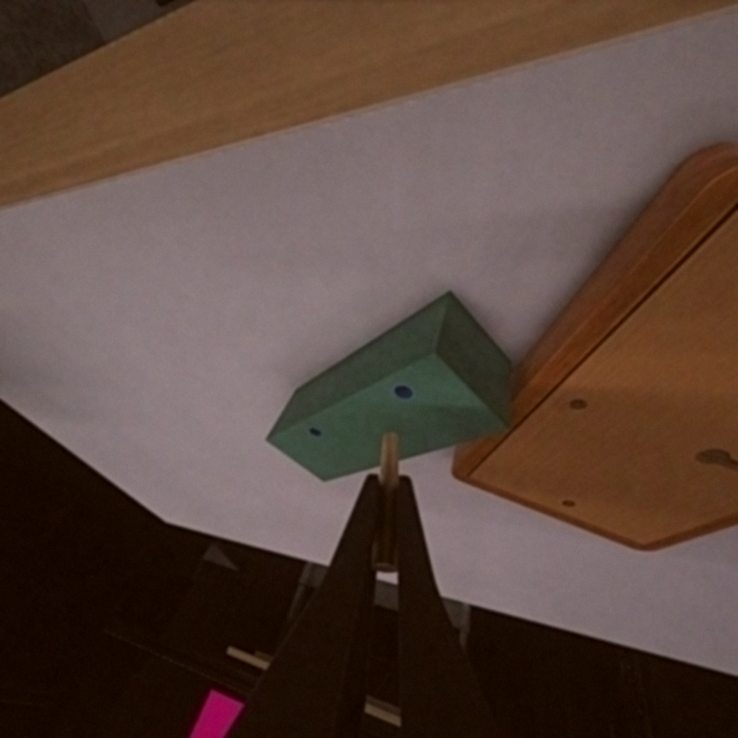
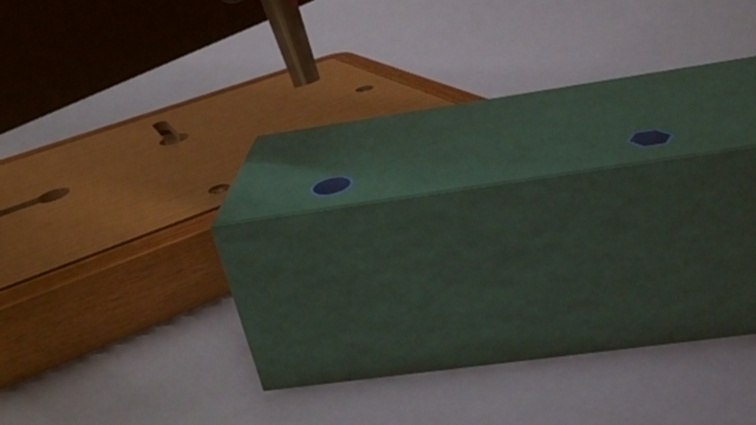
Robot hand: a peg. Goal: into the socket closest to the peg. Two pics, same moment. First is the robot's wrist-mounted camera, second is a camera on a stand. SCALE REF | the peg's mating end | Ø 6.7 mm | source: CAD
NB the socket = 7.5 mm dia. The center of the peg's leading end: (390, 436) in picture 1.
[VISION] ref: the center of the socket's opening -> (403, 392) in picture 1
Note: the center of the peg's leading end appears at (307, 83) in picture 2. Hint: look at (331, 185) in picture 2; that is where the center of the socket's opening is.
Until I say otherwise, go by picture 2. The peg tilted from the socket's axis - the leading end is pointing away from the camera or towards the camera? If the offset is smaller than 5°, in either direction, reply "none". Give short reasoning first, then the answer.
Leading end at (307, 83)
10 mm back along its center line: (289, 29)
If it were straight, that would be at (294, 29)
The difference has a component of 2.3 px away from the camera
At about 1.18 px/mm, that's 2.3 / 1.18 = 1.9 mm
Its back end leans asin(1.9 / 10) = 11° that way, so its leading end points towards the camera
Final answer: Towards

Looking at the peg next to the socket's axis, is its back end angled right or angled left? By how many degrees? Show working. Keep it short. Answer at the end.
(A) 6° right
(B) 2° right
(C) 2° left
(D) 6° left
Leading end at (307, 83)
10 mm back along its center line: (289, 29)
If it were straight, that would be at (294, 29)
The difference has a component of 5.6 px left
At about 5.63 px/mm, that's 5.6 / 5.63 = 1.0 mm
Its back end leans asin(1.0 / 10) = 6° that way, so its leading end points right
Final answer: D
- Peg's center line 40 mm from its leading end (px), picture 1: (386, 566)
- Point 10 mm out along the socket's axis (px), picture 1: (397, 412)
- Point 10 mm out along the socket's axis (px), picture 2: (320, 138)
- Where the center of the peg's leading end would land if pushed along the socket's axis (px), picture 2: (331, 185)
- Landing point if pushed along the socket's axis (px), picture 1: (404, 392)

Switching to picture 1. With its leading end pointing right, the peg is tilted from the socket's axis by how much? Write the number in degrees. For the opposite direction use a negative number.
-13

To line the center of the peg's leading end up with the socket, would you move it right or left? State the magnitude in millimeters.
Left, 0.3 mm
